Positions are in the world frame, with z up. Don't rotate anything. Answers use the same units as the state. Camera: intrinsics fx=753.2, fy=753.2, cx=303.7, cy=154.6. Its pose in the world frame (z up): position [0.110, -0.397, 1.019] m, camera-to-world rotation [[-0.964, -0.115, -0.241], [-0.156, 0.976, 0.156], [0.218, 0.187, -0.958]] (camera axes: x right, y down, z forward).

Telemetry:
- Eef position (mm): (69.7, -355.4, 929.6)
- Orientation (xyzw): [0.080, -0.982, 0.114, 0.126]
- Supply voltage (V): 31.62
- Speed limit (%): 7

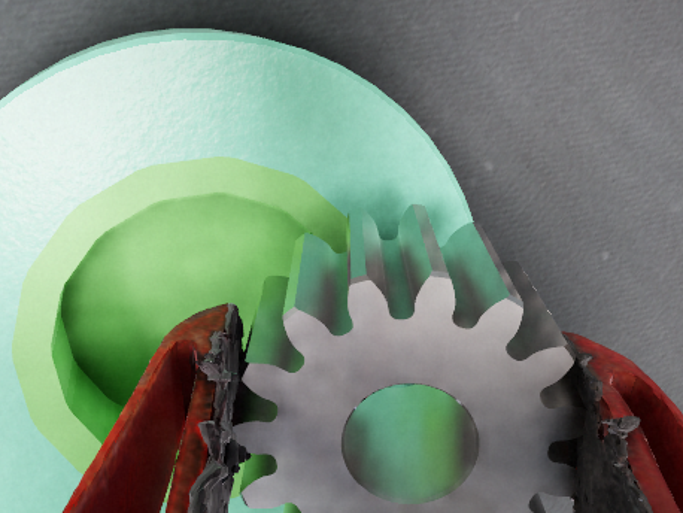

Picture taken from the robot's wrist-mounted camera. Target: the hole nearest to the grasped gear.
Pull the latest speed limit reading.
7%

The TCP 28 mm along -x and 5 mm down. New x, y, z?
(41.7, -355.4, 924.6)

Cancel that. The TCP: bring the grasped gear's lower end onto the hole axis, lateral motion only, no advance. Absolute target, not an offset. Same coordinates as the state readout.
(95.5, -349.1, 929.6)
